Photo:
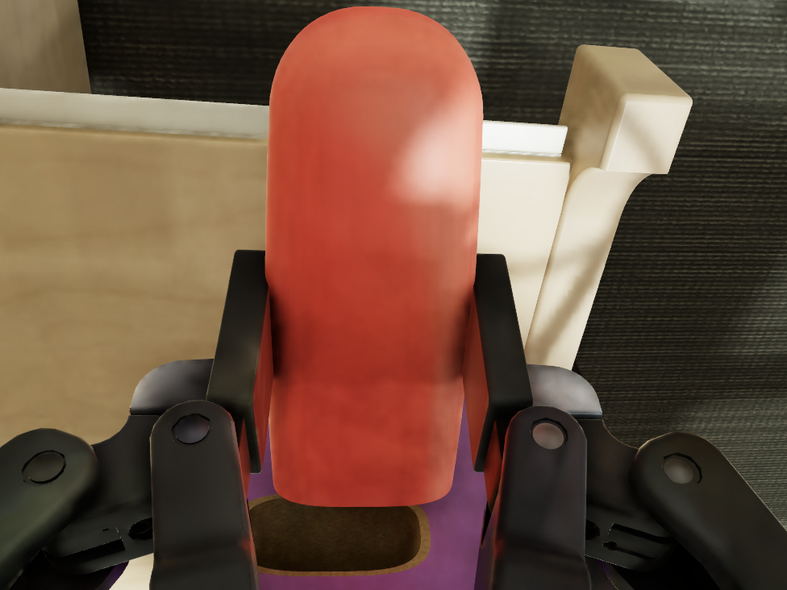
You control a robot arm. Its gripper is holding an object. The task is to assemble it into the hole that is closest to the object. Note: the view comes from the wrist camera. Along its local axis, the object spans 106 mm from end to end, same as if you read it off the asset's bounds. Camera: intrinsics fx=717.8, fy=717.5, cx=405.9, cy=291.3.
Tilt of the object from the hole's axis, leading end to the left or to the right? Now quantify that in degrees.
1.3° right

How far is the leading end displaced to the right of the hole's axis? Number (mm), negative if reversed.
7

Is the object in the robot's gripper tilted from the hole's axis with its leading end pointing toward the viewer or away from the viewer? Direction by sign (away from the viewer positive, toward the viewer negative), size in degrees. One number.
0.8

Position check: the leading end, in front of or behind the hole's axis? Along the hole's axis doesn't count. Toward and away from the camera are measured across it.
behind

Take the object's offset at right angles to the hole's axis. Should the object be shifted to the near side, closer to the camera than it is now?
Yes
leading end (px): (363,473)
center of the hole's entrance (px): (331,532)
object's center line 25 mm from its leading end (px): (366,398)
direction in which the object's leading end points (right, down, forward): [-0.06, 0.80, 0.60]
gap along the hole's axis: 16 mm
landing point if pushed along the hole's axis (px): (360,514)
